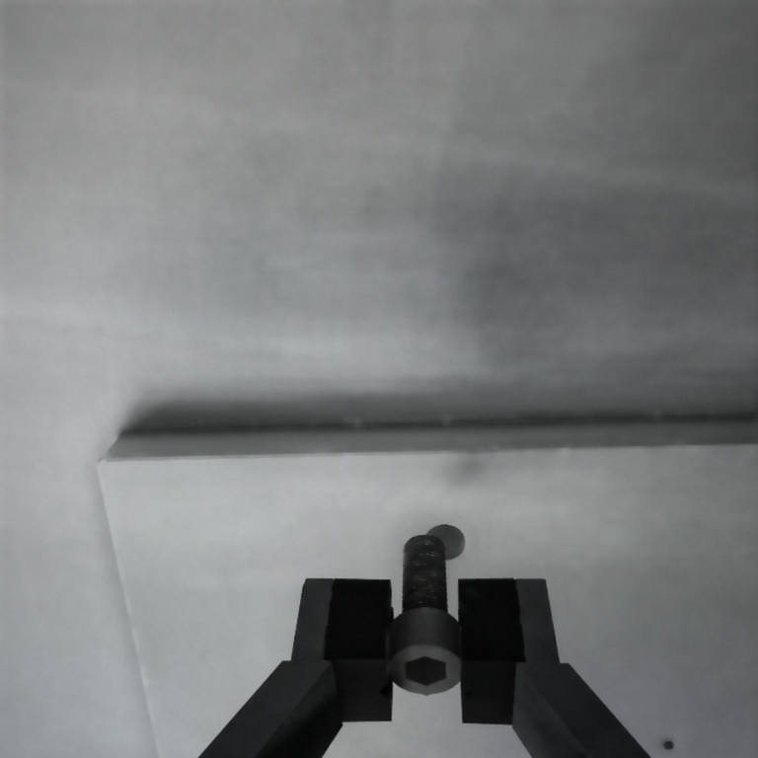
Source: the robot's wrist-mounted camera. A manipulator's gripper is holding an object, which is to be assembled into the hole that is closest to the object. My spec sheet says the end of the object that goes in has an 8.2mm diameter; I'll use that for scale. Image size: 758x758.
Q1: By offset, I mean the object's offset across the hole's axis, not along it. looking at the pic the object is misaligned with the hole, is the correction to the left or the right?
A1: to the right

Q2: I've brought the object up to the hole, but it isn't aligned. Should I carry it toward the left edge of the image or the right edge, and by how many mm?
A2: The right edge, 4 mm

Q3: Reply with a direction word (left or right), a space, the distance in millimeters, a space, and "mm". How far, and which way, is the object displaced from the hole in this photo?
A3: left 4 mm

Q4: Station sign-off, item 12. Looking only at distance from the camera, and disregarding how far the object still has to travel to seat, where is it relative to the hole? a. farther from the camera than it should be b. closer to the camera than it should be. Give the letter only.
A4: b

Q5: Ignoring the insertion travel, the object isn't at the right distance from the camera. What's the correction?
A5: Move it farther from the camera.

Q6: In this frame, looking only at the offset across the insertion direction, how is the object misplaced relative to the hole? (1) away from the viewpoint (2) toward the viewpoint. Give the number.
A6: 2

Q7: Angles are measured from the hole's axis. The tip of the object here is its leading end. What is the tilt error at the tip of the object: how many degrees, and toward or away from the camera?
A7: 10° toward the camera

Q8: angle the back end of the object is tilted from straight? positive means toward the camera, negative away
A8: -10°
